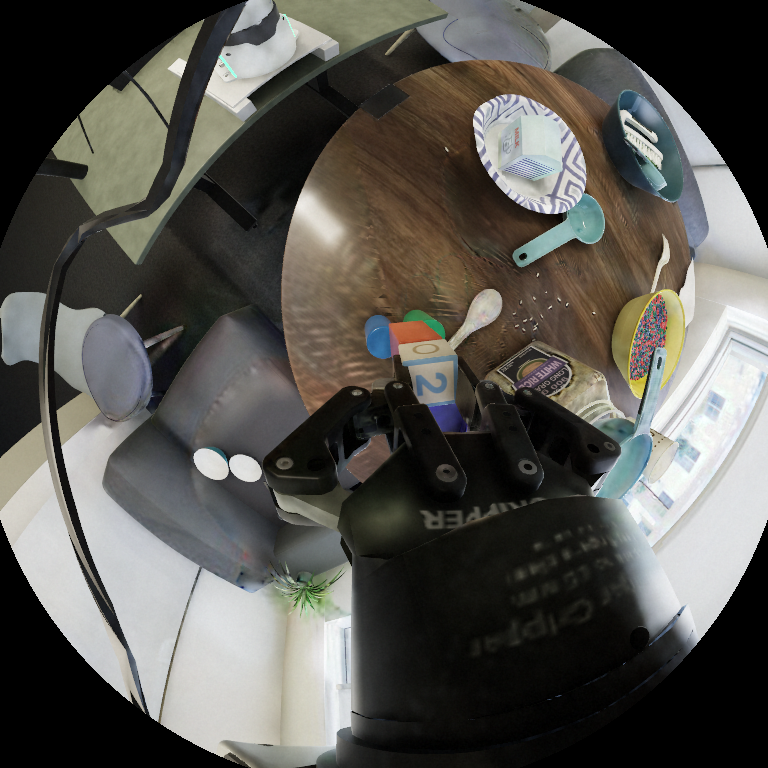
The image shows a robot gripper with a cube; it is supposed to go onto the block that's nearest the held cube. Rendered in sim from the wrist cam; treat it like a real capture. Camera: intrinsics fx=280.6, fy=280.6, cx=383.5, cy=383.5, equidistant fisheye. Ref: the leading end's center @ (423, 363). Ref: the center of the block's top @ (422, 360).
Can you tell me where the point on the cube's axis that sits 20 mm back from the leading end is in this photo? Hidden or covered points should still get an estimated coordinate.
(429, 375)

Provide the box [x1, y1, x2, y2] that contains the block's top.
[398, 336, 443, 383]

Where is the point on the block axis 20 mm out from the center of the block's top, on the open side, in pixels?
(429, 371)

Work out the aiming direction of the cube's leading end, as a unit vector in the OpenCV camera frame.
[-0.02, -0.43, 0.90]

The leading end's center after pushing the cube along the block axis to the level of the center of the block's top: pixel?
(422, 360)

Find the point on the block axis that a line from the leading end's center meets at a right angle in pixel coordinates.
(423, 363)

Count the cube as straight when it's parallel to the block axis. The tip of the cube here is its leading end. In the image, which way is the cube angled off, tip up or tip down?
Tip up

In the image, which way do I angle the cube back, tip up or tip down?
Tip down

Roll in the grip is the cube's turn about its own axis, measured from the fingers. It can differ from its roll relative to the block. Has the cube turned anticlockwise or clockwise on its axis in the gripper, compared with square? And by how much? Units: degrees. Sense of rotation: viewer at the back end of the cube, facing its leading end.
8.8° anticlockwise

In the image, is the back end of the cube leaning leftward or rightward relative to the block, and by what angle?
Leftward, 4.3°

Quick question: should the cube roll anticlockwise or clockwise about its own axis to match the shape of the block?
Clockwise
